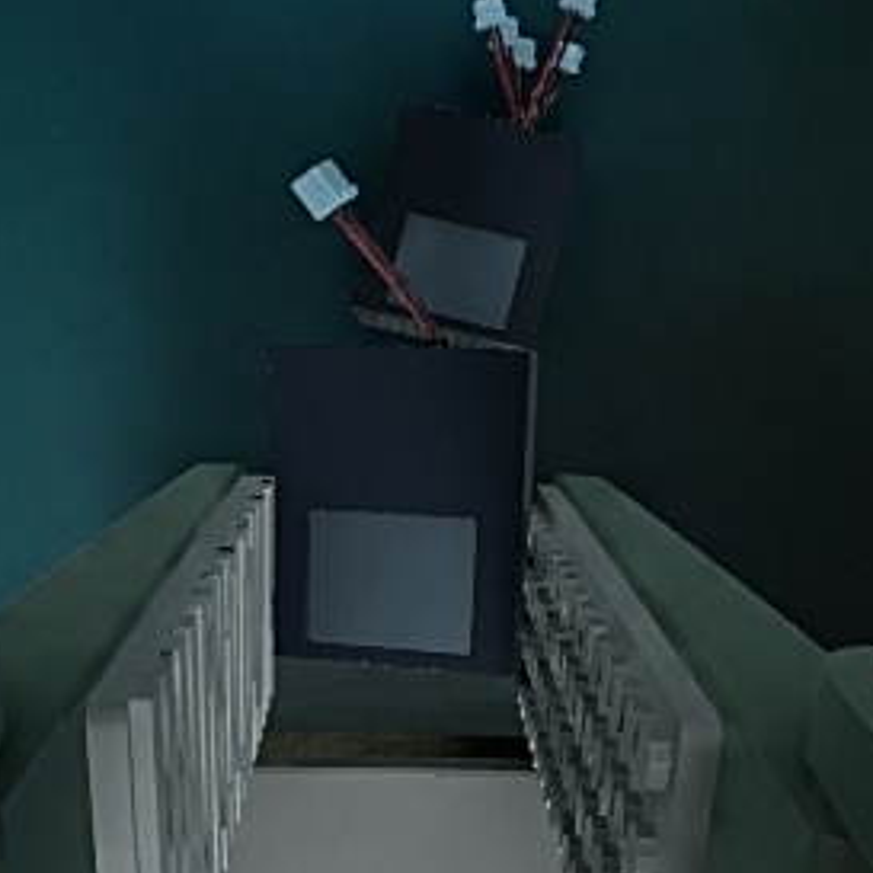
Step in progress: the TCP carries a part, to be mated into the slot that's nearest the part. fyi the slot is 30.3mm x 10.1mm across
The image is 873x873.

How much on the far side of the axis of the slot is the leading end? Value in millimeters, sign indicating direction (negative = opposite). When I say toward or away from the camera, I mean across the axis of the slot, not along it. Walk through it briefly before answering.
Leading end at (392, 661), slot at (395, 745)
Gap along the axis ≈ 10.3 mm
Pushed straight in, it lands at (391, 763)
Its miss has a component of 18.3 px nearer to the camera
Scale that way ≈ 2.36 px/mm
Offset = 18.3 / 2.36 = 7.8 mm
Final answer: -7.8
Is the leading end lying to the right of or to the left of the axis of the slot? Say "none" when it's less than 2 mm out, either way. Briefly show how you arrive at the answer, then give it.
Leading end at (392, 661), slot at (395, 745)
Gap along the axis ≈ 10.3 mm
Pushed straight in, it lands at (391, 763)
Its miss has a component of 4.4 px to the left
Scale that way ≈ 9.84 px/mm
Offset = 4.4 / 9.84 = 0.4 mm
Final answer: none
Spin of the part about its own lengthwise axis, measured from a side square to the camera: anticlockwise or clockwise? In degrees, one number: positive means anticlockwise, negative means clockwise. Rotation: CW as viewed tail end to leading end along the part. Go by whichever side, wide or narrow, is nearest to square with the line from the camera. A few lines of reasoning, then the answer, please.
Across its leading end, its midline runs from (273, 652) to (517, 673)
Square to the camera, that would run from (265, 658) to (519, 666)
So it's rolled about 16° clockwise
Final answer: -16
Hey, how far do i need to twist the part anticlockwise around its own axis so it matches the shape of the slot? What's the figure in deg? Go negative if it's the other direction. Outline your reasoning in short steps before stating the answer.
Across its leading end, its midline runs from (273, 652) to (517, 673)
Matched to the slot, that would run from (265, 658) to (519, 666)
So it's rolled about 16° clockwise
Final answer: 16
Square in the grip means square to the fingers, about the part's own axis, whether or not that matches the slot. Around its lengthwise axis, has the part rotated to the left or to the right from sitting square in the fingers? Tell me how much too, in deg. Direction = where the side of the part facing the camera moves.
16 degrees left
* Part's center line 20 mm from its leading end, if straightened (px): (395, 455)
